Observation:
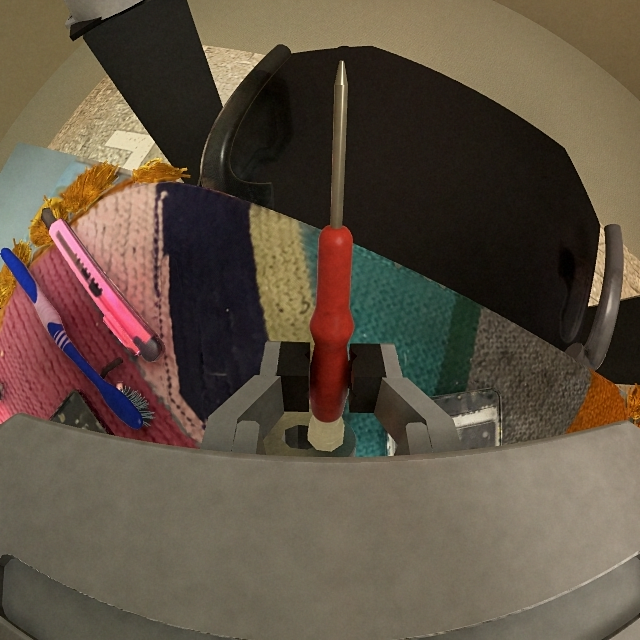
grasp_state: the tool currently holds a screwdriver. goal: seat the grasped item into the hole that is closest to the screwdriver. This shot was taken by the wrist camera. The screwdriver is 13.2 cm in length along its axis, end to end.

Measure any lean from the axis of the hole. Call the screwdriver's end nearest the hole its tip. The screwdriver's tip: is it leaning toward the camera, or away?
away
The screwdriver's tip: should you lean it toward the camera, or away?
toward
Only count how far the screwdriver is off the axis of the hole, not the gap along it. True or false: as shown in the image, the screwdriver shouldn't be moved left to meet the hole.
False
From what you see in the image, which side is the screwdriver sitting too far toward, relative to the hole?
The right
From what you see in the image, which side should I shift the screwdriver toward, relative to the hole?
The left
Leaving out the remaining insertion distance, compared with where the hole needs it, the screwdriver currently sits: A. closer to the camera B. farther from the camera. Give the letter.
A
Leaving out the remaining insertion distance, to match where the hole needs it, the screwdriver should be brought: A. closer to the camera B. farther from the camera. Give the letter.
B
